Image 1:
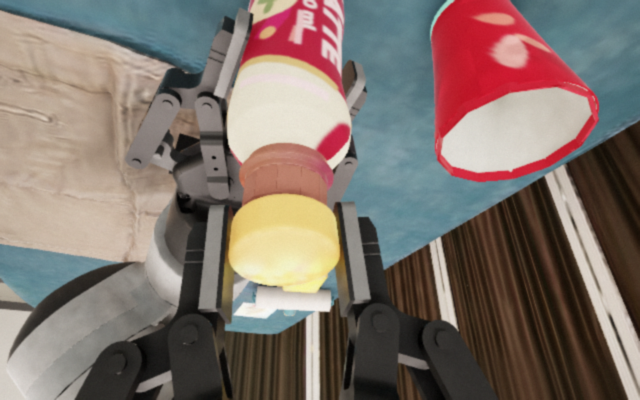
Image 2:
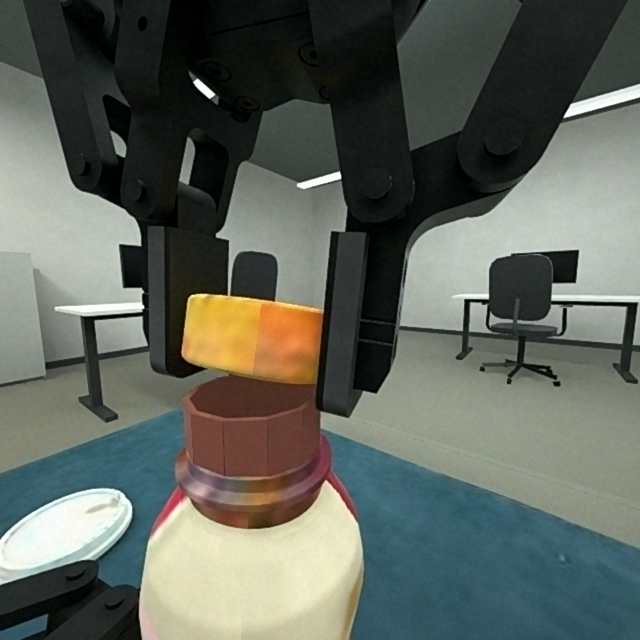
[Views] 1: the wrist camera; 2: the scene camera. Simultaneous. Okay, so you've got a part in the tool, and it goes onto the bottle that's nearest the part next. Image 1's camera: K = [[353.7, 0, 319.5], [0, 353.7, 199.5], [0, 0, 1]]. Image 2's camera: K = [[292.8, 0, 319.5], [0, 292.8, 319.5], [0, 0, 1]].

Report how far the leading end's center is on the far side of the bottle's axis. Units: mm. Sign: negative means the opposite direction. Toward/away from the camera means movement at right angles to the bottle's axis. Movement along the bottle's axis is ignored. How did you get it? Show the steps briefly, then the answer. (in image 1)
Image 1: leading end at [285, 223], bottle at [284, 215]
Image 2: leading end at [263, 367], bottle at [255, 390]
Let g be the gap along the axis, d the offset away from image 1's camera, and s the offset to the right in image 1
s ≈ 0.8 mm
In image 1 it looks 3.2 mm out along the axis: 0.88 g + 0.47 d = 3.2
In image 2 it looks 5.5 mm out along the axis: 0.94 g - 0.28 d - 0.19 s = 5.5
Solving: g = 5.2 mm, d = -2.9 mm
Answer: -2.9
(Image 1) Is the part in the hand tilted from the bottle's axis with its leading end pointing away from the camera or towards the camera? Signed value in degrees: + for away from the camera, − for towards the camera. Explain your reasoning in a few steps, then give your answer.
Leading end at [285, 223]
10 mm back along its center line: [286, 246]
If it were straight, that would be at [283, 248]
The difference has a component of 1.8 px towards the camera
At about 1.1 px/mm, that's 1.8 / 1.1 = 1.6 mm
Its back end leans asin(1.6 / 10) = 9° that way, so its leading end points away from the camera
Answer: 9
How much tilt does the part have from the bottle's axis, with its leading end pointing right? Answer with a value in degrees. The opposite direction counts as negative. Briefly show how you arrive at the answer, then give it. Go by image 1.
Leading end at [285, 223]
10 mm back along its center line: [286, 246]
If it were straight, that would be at [283, 248]
The difference has a component of 2.2 px right
At about 2.79 px/mm, that's 2.2 / 2.79 = 0.8 mm
Its back end leans asin(0.8 / 10) = 5° that way, so its leading end points left
Answer: -5
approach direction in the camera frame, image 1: [0.01, -0.86, 0.51]
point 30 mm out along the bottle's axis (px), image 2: [250, 270]
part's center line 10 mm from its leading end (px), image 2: [268, 329]
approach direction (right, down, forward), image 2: [0.01, 0.99, 0.12]
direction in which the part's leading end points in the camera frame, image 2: [-0.13, 0.99, 0.00]
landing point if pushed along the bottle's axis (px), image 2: [263, 386]
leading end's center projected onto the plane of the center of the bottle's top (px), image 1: [286, 211]
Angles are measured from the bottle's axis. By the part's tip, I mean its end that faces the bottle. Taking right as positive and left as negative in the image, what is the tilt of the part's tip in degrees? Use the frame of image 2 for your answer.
-9°
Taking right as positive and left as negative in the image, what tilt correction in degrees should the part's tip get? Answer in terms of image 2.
9°
